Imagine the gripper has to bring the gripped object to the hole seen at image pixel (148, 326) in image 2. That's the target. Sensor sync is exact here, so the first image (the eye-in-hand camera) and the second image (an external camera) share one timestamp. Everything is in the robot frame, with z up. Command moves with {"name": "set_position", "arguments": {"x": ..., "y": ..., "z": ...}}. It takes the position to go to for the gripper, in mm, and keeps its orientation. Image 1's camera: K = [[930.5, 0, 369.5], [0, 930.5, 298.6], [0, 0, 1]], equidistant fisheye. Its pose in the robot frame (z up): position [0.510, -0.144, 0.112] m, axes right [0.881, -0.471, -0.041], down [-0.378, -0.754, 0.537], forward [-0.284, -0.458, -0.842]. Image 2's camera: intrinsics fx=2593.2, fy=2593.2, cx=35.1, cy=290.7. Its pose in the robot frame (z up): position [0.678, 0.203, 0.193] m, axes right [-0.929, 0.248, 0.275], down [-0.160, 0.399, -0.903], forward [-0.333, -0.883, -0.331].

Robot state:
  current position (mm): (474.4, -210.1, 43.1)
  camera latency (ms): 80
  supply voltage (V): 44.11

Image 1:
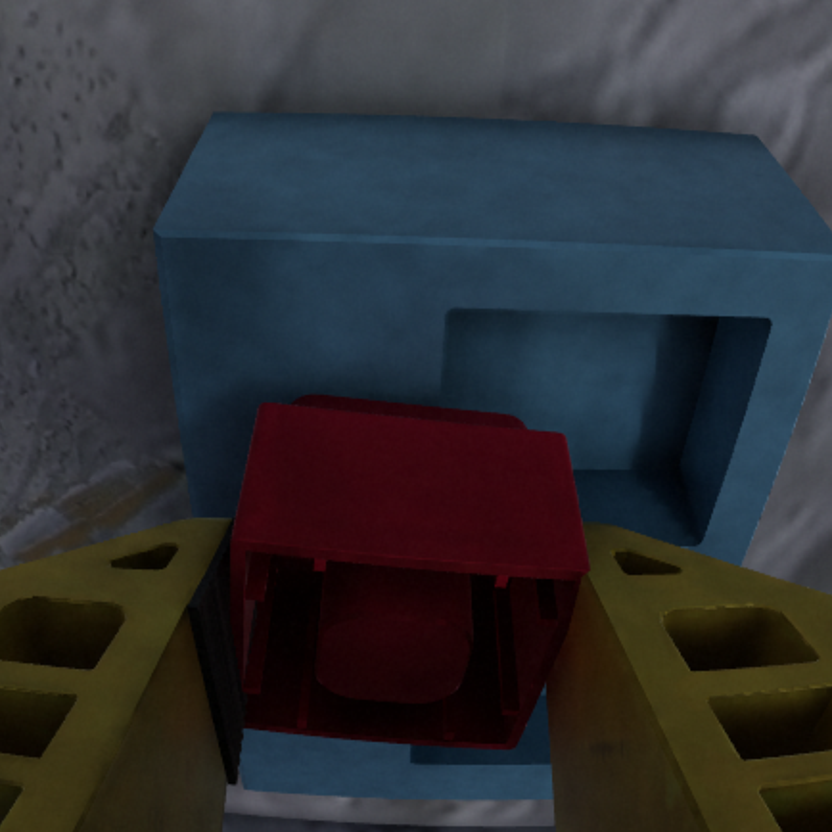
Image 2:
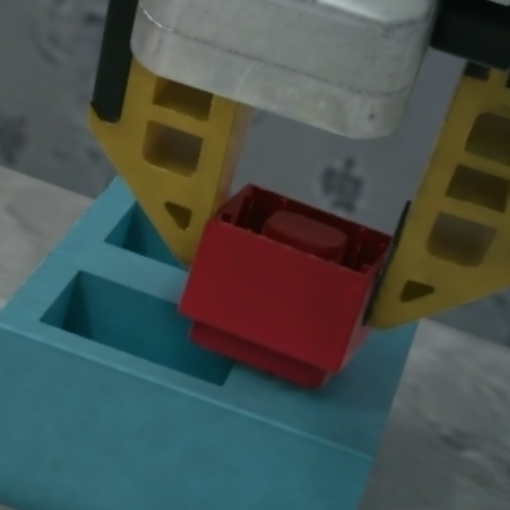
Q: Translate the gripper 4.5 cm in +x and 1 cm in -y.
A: {"name": "set_position", "arguments": {"x": 519.4, "y": -220.1, "z": 43.1}}
